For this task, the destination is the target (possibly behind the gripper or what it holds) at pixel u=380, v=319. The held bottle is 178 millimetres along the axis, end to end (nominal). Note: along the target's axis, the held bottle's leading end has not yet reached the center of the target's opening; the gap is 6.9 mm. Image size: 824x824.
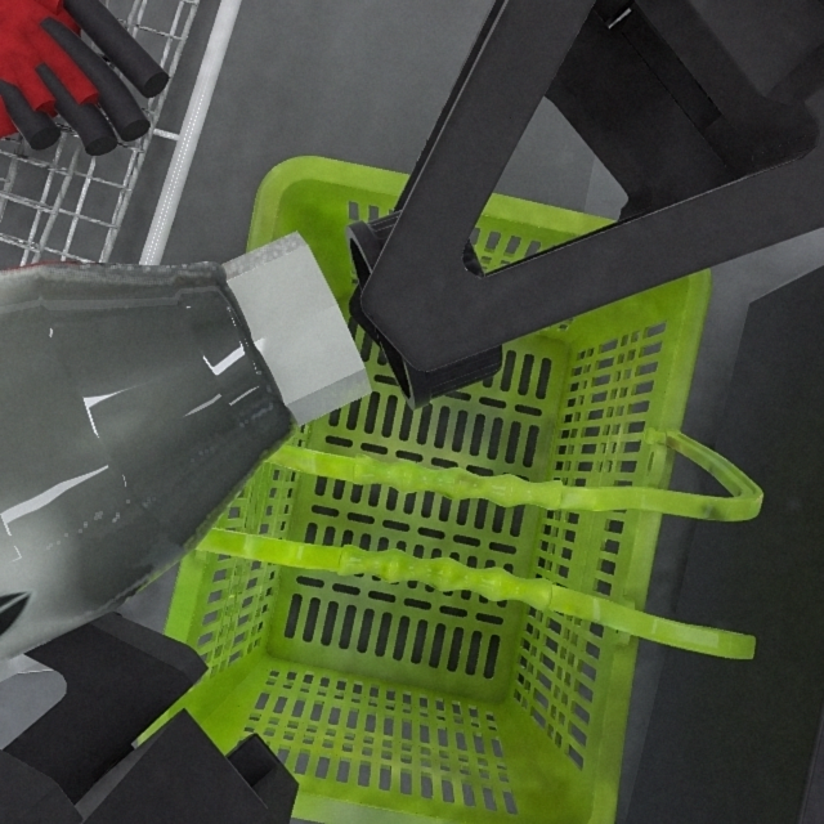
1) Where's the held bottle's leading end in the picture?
(335, 312)

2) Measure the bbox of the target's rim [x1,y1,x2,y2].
[350, 237, 411, 397]

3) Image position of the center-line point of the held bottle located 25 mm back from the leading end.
(184, 380)

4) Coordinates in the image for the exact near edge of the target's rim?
(388, 317)

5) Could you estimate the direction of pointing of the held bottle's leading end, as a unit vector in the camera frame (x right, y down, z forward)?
[0.90, -0.42, 0.08]

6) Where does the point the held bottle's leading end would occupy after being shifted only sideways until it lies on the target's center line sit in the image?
(341, 333)

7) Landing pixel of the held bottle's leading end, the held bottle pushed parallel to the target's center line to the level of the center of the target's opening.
(378, 296)

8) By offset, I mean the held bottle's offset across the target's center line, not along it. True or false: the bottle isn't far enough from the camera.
True

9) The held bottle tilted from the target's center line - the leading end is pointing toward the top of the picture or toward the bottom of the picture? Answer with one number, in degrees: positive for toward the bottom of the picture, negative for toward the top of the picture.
-4

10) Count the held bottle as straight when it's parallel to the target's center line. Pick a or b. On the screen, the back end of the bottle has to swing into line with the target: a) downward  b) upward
b

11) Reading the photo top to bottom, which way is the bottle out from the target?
Toward the top

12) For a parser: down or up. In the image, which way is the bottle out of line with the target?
up

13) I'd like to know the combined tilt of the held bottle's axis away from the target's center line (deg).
4°
